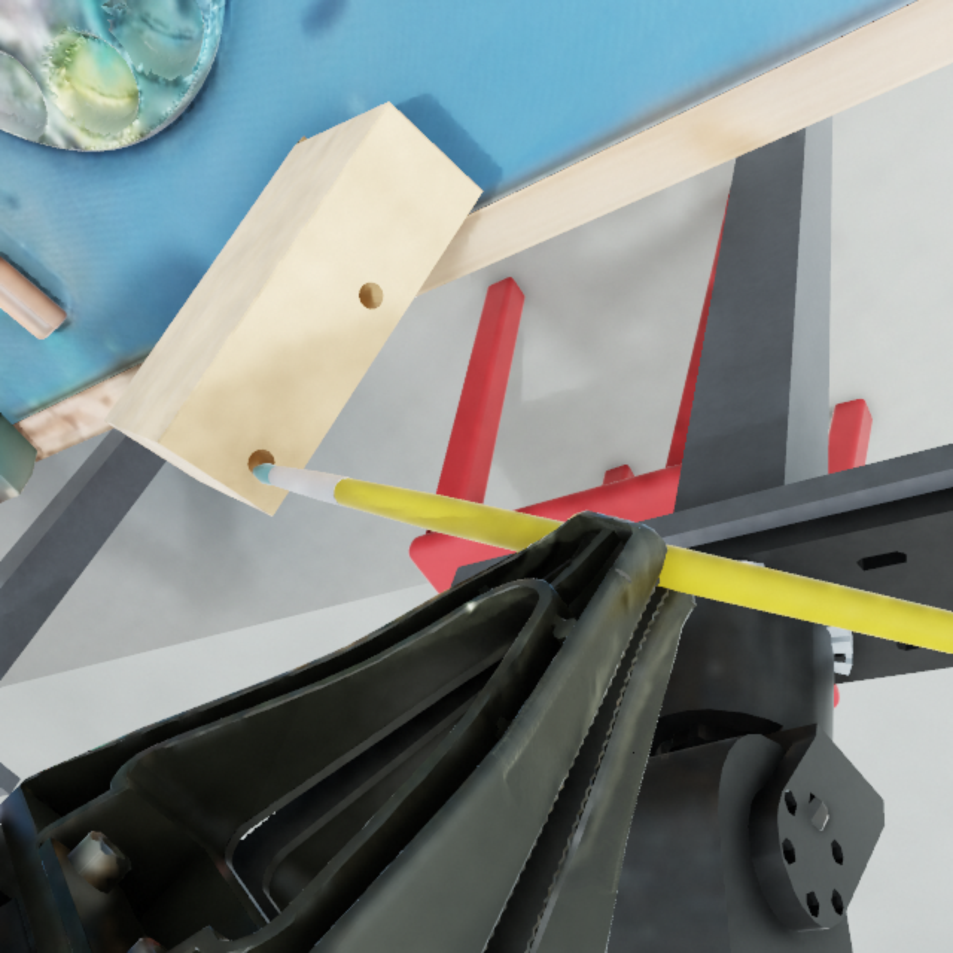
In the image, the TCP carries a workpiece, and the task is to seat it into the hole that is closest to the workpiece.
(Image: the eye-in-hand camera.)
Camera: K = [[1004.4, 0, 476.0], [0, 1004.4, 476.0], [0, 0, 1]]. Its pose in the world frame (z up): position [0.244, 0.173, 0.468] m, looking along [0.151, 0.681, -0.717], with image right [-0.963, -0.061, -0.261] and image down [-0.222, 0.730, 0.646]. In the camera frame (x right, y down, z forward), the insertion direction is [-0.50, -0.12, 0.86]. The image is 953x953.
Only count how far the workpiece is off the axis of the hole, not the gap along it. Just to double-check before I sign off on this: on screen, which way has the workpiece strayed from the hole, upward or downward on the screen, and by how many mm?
Downward, 2.0 mm

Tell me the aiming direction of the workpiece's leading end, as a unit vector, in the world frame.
[0.68, 0.53, -0.51]

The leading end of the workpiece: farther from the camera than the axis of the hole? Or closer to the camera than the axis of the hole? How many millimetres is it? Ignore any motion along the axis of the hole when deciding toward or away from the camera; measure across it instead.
Closer, 1.4 mm

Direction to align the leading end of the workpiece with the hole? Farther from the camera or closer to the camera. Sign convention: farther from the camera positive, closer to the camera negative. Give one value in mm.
1.4

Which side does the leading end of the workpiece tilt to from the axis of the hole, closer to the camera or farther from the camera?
Closer

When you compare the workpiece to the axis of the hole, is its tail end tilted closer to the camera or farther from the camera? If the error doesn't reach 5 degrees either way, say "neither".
neither

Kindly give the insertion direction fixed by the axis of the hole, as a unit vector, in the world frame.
[0.64, 0.52, -0.56]

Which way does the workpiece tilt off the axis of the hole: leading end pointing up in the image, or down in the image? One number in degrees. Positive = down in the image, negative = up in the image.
3

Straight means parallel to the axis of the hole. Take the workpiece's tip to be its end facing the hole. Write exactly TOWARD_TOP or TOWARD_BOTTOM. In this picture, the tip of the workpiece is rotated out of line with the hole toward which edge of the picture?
TOWARD_BOTTOM
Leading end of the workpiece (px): (256,471)
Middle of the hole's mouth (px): (261,463)
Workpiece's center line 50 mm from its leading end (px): (361,495)
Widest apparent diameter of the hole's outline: 28 px
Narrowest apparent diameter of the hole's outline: 26 px
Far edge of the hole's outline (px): (274,467)
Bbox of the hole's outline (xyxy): [248, 449, 274, 476]
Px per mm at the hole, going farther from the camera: 4.3
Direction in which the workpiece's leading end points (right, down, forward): [-0.56, -0.09, 0.83]
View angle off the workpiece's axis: 22 degrees
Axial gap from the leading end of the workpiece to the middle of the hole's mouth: 3.1 mm
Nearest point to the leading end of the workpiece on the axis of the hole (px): (265,464)
